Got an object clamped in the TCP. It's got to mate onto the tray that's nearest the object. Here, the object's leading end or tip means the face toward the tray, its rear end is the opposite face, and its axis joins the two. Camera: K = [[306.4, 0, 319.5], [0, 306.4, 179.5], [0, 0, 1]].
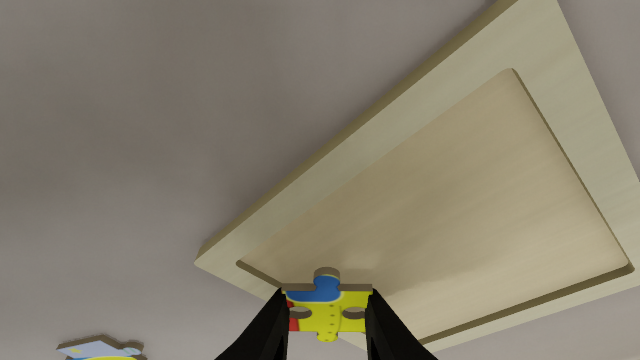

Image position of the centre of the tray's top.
[430, 260]
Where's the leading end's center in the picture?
[327, 305]
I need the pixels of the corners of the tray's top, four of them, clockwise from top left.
[233, 257], [506, 57], [631, 264], [398, 347]
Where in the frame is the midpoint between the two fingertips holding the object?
[327, 301]
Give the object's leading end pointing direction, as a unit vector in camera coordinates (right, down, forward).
[0.02, -0.64, 0.76]
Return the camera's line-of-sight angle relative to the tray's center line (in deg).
55°
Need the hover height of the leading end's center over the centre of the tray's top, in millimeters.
3.8 mm
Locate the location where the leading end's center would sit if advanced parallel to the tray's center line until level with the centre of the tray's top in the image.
[327, 295]
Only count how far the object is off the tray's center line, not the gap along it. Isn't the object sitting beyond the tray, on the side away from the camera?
Yes
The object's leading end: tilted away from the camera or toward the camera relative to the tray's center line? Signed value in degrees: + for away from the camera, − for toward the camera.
-1
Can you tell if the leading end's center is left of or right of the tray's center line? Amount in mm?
left, 35.9 mm
